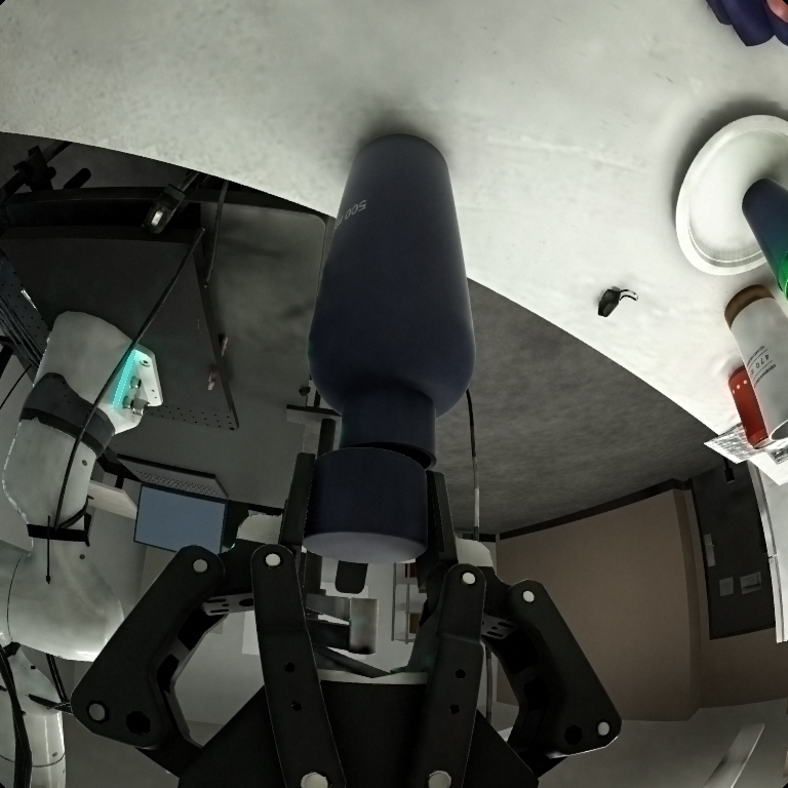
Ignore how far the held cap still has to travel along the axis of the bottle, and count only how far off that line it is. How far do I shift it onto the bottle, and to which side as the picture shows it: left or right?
7 mm to the right

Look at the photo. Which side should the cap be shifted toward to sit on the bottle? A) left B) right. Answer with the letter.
B

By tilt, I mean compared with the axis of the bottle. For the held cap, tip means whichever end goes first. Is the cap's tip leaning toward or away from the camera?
It's leaning away from the camera.
